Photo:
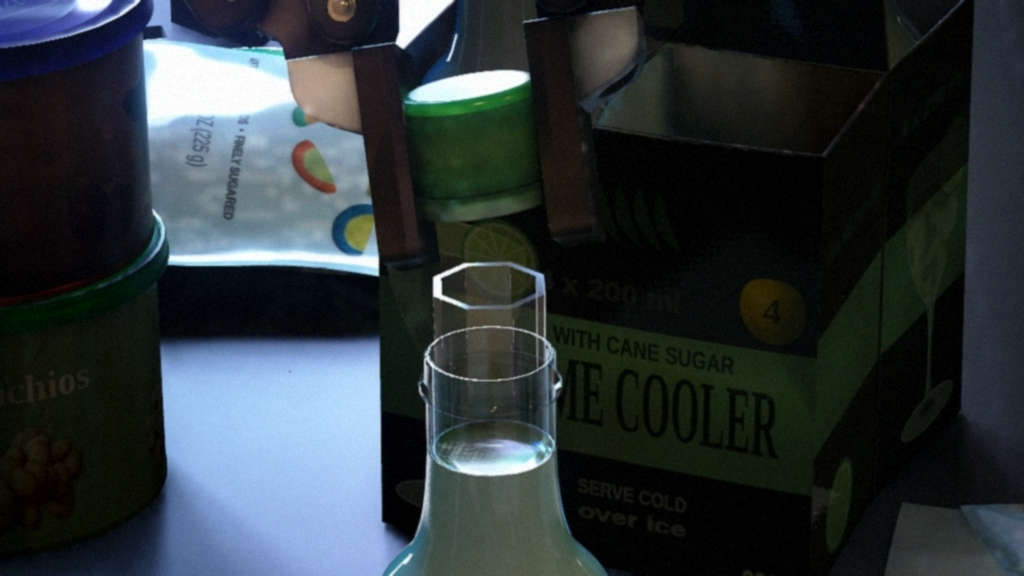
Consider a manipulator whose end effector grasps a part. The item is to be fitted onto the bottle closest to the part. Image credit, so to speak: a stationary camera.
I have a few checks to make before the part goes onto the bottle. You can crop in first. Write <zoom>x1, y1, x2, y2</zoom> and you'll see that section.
<zoom>330, 0, 690, 360</zoom>
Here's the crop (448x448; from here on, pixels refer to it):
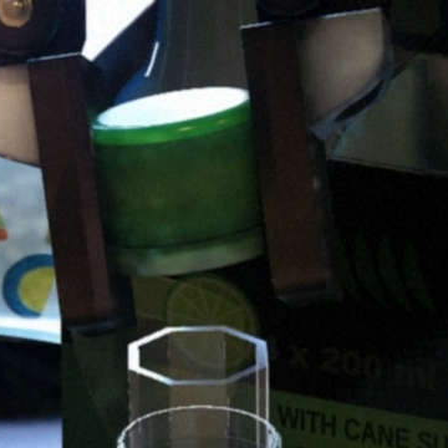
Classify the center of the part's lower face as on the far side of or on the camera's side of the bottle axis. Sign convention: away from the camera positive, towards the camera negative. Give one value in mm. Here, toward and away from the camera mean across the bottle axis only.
0.0
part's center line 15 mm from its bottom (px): [179, 146]
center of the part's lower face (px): [197, 251]
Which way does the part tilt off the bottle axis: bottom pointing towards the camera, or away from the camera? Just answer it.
towards
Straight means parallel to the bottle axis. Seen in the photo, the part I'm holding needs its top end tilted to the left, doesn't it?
No
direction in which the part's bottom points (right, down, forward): [0.16, 0.96, 0.24]
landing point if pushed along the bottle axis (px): [198, 355]
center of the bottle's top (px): [197, 355]
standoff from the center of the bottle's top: 15.8 mm
